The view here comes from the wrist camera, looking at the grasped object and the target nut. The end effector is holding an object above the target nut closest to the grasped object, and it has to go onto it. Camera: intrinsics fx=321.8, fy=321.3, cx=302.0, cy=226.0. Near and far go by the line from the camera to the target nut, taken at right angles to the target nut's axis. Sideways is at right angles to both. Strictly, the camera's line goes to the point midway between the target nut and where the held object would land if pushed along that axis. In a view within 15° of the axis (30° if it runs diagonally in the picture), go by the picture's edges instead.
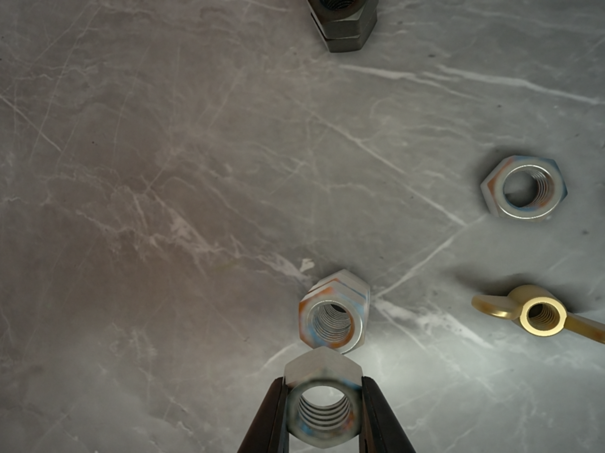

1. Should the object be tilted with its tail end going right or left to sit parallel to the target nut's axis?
Left
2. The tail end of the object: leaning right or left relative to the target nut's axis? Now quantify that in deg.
Right, 14°
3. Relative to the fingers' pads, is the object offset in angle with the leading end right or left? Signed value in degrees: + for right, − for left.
0
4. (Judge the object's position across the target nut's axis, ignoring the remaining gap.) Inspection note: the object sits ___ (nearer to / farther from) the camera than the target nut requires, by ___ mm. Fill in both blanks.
Farther from, 11.4 mm
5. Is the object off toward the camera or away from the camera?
away from the camera
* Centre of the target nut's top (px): (329, 325)
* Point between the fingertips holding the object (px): (323, 391)
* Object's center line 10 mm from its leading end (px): (323, 406)
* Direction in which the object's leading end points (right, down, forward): [0.04, -0.19, 0.98]
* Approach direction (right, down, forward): [0.26, -0.08, 0.96]
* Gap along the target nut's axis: 15.3 mm
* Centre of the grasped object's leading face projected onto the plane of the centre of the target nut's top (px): (331, 359)
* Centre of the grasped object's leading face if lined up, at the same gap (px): (320, 343)
